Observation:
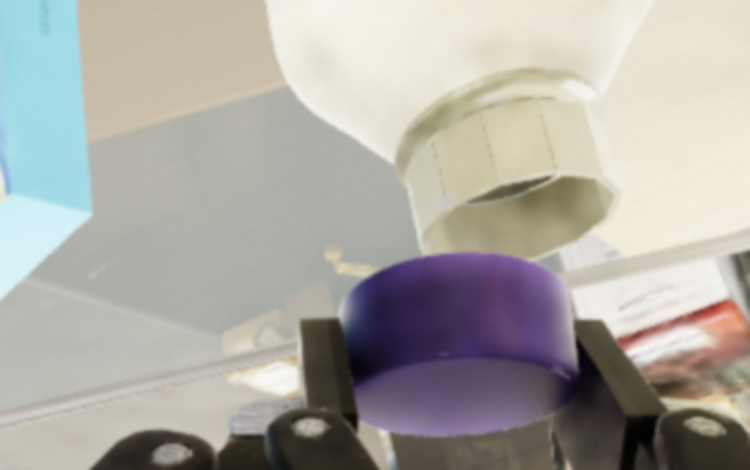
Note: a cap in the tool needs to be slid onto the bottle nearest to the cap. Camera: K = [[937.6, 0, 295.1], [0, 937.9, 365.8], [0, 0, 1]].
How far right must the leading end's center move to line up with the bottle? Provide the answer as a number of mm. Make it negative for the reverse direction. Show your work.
Leading end at [450, 307], bottle at [519, 225]
Gap along the axis ≈ 12.9 mm
Pushed straight on, it lands at [435, 242]
Its miss has a component of 85.5 px left
Scale that way ≈ 5.66 px/mm
Offset = 85.5 / 5.66 = 15.1 mm
Answer: 15.1
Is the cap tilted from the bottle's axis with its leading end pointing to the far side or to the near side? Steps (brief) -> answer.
Leading end at [450, 307]
10 mm back along its center line: [454, 359]
If it were straight, that would be at [461, 359]
The difference has a component of 1.3 px to the near side
At about 1.81 px/mm, that's 1.3 / 1.81 = 0.7 mm
Its rear end leans asin(0.7 / 10) = 4° that way, so its leading end points to the far side
Answer: Far side
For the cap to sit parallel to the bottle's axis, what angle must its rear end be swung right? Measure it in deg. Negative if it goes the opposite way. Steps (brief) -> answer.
Leading end at [450, 307]
10 mm back along its center line: [454, 359]
If it were straight, that would be at [461, 359]
The difference has a component of 7.3 px left
At about 5.85 px/mm, that's 7.3 / 5.85 = 1.2 mm
Its rear end leans asin(1.2 / 10) = 7° that way, so its leading end points right
Answer: 7
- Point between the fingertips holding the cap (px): [444, 364]
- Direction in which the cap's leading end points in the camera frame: [-0.01, -0.93, 0.37]
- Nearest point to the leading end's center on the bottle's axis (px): [536, 290]
